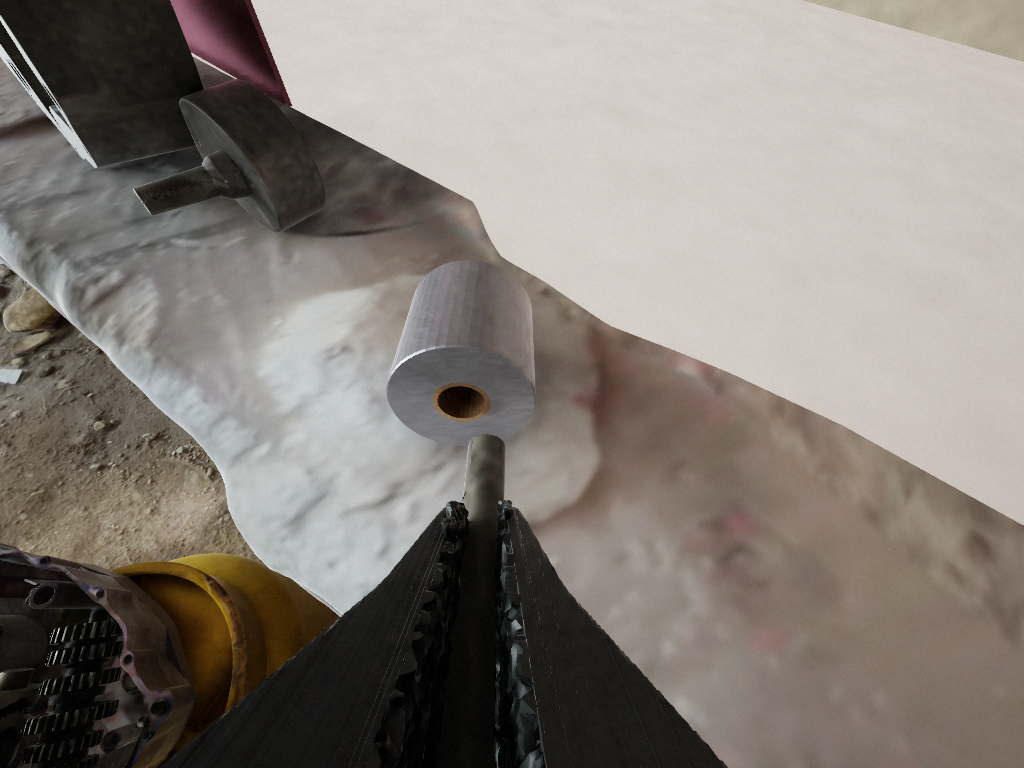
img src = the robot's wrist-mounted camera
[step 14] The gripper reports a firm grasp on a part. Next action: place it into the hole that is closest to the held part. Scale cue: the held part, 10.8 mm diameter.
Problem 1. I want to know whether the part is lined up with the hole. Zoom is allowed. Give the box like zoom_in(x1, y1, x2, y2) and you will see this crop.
zoom_in(370, 330, 620, 580)
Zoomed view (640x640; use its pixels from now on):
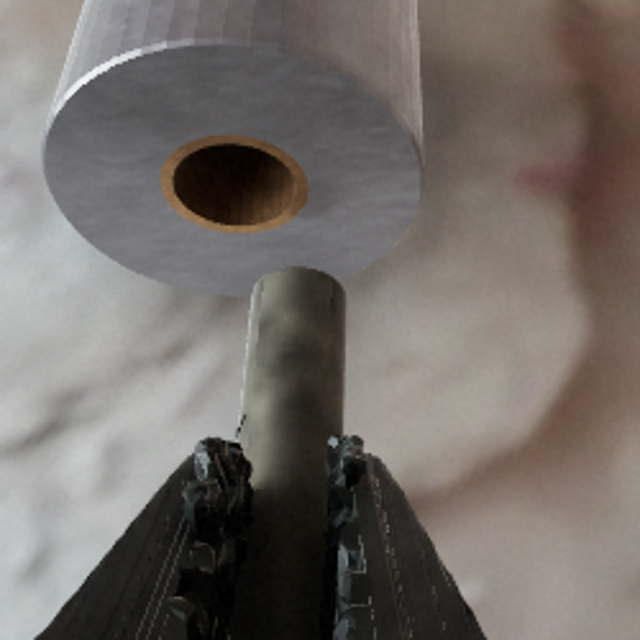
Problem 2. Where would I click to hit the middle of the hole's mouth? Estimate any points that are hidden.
x=234, y=186
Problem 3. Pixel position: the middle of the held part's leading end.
x=300, y=293
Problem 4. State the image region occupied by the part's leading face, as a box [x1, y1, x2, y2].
[252, 263, 347, 322]
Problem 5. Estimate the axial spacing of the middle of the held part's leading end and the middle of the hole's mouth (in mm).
15.3 mm
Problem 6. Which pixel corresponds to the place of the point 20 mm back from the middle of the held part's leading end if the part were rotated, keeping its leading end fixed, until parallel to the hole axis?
x=290, y=453
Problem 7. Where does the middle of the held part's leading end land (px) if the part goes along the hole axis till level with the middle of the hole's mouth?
x=306, y=194
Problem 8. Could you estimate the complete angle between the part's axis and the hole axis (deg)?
2.1°
